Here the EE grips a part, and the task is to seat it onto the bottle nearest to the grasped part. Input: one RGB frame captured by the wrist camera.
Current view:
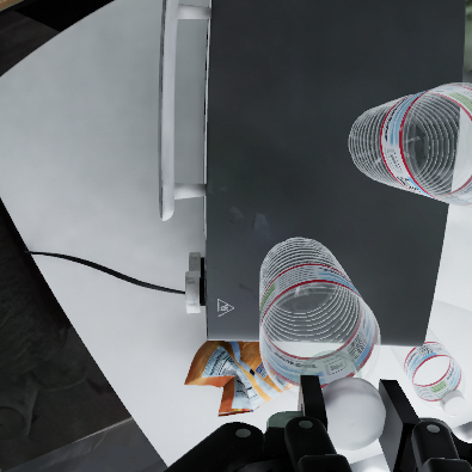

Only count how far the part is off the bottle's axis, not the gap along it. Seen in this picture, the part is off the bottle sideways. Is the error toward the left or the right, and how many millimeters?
Toward the right, 3.8 mm
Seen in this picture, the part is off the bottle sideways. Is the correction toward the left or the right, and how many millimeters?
Toward the left, 3.8 mm
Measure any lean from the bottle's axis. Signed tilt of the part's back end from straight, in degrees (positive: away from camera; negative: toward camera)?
-5°
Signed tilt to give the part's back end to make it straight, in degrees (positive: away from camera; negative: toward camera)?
+5°
